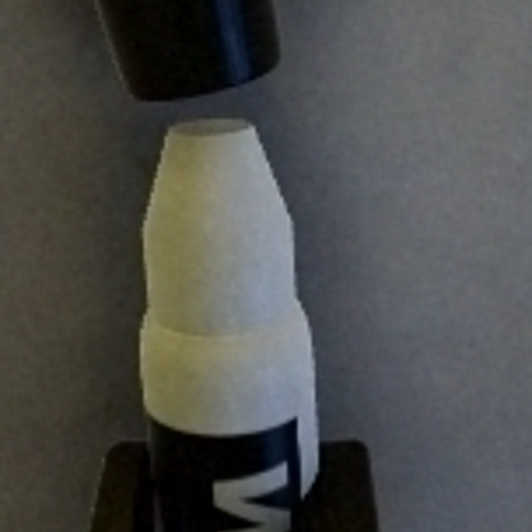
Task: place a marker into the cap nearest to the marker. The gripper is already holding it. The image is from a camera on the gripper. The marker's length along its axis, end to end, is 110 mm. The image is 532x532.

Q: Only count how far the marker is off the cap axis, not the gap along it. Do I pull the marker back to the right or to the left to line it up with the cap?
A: right
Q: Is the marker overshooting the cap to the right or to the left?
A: left
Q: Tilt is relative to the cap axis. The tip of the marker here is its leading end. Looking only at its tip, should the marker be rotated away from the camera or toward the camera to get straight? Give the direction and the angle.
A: Toward the camera, 5°
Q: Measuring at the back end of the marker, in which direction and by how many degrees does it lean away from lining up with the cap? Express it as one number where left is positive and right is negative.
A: +10°
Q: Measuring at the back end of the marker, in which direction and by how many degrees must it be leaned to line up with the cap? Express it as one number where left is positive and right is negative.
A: -10°
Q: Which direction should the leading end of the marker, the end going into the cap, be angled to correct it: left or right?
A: left
